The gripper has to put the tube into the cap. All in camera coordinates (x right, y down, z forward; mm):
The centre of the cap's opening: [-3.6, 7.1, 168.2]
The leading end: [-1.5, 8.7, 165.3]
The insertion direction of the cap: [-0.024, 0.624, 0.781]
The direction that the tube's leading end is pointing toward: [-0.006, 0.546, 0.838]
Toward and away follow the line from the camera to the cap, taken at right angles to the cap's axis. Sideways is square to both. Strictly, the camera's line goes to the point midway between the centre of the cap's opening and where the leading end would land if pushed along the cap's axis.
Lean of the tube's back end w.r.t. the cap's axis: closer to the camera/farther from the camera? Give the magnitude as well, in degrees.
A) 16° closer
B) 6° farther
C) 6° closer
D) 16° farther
C
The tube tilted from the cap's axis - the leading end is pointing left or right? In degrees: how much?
Right, 1°
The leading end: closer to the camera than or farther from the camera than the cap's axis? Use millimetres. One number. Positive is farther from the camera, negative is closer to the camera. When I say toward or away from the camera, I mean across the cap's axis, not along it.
-3
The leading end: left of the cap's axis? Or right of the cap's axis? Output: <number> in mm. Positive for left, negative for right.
-2
